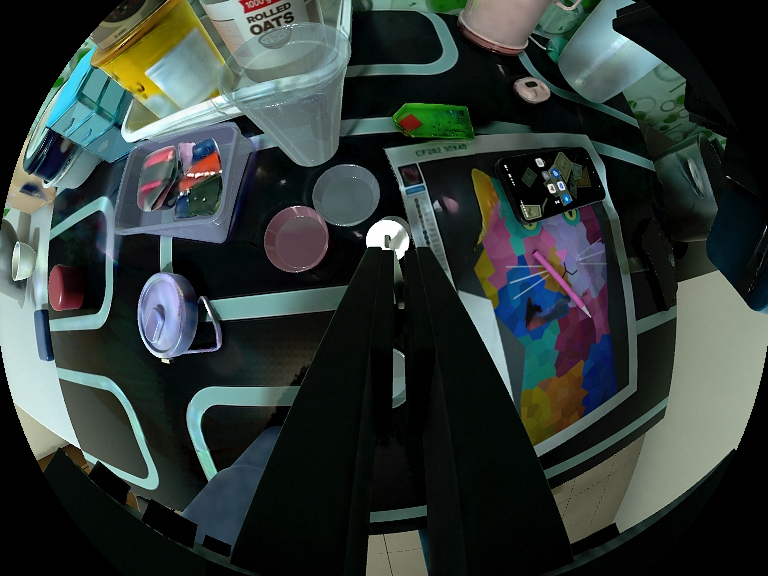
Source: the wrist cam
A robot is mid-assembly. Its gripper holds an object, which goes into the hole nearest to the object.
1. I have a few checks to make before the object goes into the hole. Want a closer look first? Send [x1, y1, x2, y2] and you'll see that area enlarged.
[340, 190, 440, 290]
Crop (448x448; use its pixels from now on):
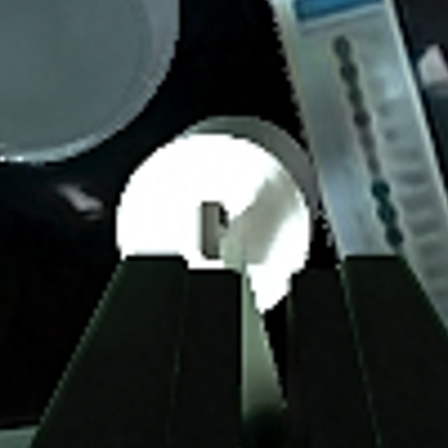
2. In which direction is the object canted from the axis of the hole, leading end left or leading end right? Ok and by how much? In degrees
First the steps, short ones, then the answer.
Leading end at [233, 262]
50 mm back along its center line: [243, 314]
If it were straight, that would be at [186, 355]
The difference has a component of 56.2 px right
At about 9.45 px/mm, that's 56.2 / 9.45 = 5.9 mm
Its tail end leans asin(5.9 / 50) = 7° that way, so its leading end points left
So: Left, 7°
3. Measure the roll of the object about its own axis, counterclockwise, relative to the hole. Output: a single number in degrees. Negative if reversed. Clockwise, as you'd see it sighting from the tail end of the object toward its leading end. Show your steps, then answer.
Across its leading end, its midline runs from [223, 264] to [243, 260]
Matched to the hole, that would run from [223, 262] to [243, 262]
So it's rolled about 10° counterclockwise
So: 10
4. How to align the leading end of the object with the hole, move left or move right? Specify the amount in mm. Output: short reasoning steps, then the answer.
Leading end at [233, 262], hole at [212, 230]
Gap along the axis ≈ 7.4 mm
Pushed straight in, it lands at [238, 252]
Its miss has a component of 25.7 px right
Scale that way ≈ 6.57 px/mm
Offset = 25.7 / 6.57 = 3.9 mm
So: Left, 3.9 mm
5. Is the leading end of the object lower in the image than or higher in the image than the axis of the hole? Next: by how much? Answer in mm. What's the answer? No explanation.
Lower, 3.3 mm
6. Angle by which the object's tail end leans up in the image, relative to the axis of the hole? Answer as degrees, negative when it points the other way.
5
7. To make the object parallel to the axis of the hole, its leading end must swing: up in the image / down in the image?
Up
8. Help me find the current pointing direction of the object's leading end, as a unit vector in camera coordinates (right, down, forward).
[0.01, -0.25, 0.97]
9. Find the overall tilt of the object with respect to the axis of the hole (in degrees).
9°
